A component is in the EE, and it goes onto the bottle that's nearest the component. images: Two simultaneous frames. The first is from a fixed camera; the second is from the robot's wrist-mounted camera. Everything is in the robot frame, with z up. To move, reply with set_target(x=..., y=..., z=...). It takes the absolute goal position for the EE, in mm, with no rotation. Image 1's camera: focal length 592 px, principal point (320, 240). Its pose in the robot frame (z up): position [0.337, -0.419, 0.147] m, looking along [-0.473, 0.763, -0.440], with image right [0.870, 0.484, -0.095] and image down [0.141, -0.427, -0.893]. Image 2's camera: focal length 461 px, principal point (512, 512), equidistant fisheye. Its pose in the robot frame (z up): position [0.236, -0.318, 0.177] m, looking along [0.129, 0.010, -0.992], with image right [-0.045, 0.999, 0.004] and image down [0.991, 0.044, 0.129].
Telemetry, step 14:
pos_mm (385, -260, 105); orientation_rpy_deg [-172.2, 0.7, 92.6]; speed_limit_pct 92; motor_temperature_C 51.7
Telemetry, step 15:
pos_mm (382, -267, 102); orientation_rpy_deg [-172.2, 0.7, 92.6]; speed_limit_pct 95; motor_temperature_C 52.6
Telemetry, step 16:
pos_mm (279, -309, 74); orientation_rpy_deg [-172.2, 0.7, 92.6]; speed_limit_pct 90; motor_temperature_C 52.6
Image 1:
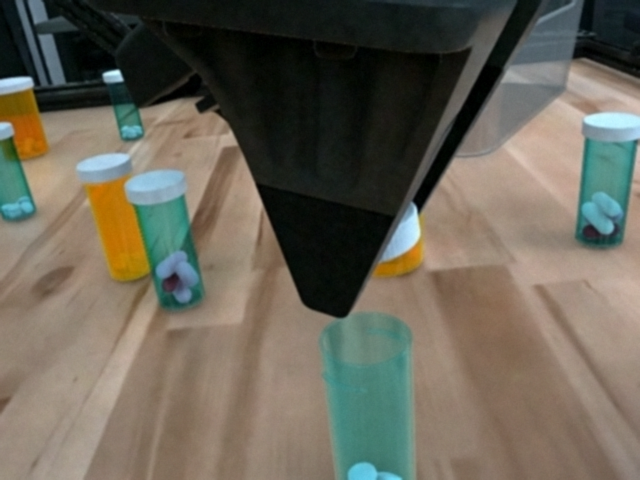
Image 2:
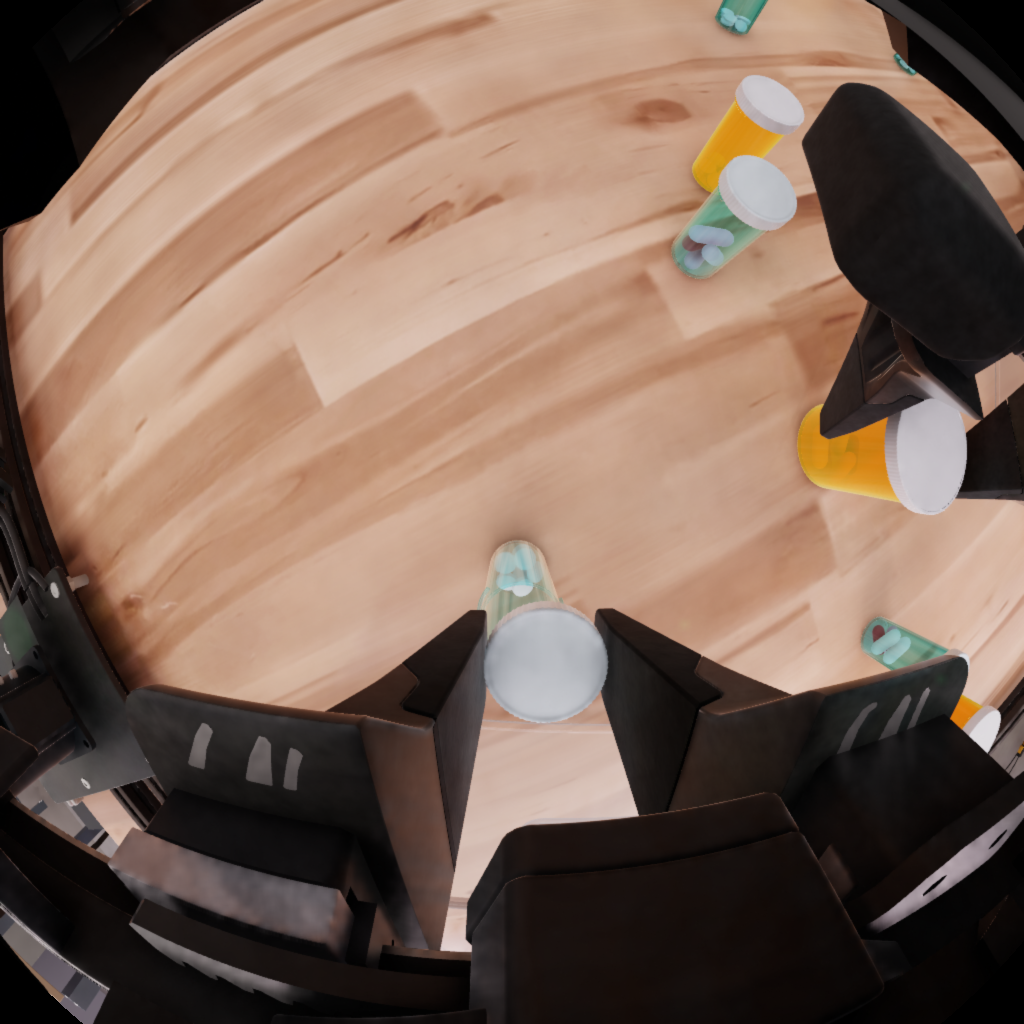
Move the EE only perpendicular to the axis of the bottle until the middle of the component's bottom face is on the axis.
set_target(x=280, y=-313, z=74)

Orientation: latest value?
[-172.2, 0.7, 92.6]

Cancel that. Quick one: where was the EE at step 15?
(382, -267, 102)

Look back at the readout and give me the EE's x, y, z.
(279, -309, 74)
